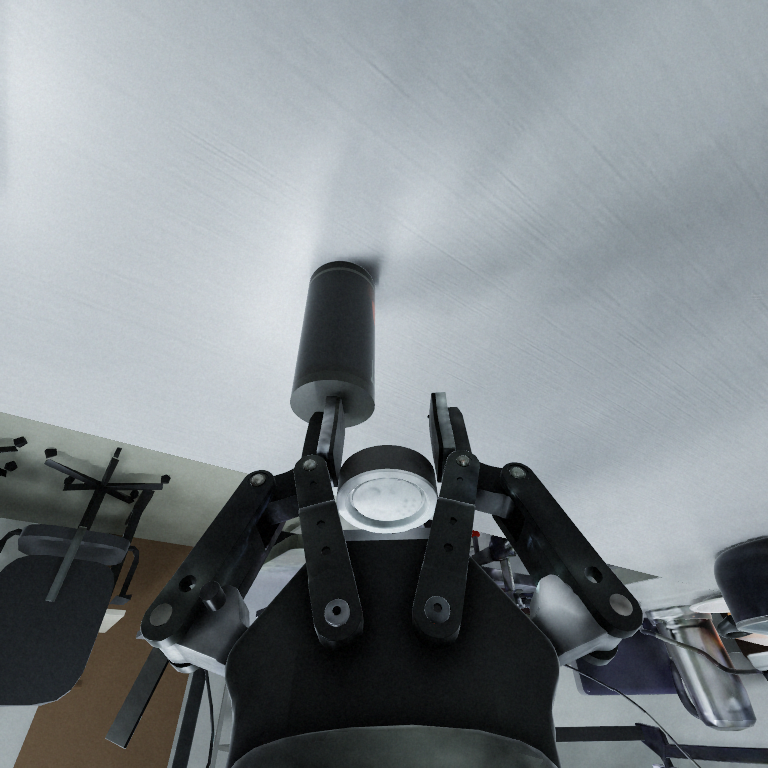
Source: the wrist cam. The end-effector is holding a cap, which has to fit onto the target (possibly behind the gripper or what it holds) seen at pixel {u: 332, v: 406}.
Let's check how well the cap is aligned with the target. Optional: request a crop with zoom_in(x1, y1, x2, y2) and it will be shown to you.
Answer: zoom_in(220, 240, 590, 610)
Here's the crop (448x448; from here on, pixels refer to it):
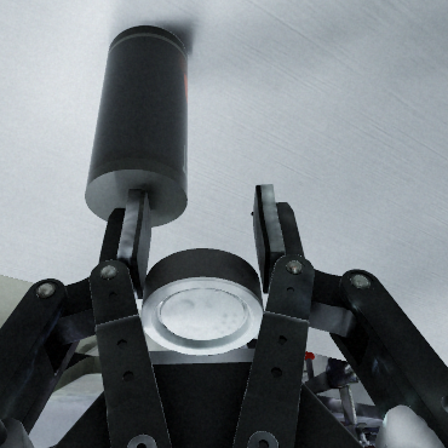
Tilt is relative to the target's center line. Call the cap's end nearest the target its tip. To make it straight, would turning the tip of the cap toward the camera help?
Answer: Yes
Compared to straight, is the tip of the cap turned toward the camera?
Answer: No
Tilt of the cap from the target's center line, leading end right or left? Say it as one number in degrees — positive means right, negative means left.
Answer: 1
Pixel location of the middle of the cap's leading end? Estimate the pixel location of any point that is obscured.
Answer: (202, 288)
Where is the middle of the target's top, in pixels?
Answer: (136, 201)
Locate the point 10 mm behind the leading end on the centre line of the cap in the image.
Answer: (202, 312)
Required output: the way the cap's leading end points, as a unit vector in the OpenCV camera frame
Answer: [0.00, -0.60, 0.80]
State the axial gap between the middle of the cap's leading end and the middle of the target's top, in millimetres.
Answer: 37.5
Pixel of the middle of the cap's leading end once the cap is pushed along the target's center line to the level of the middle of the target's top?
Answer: (200, 200)
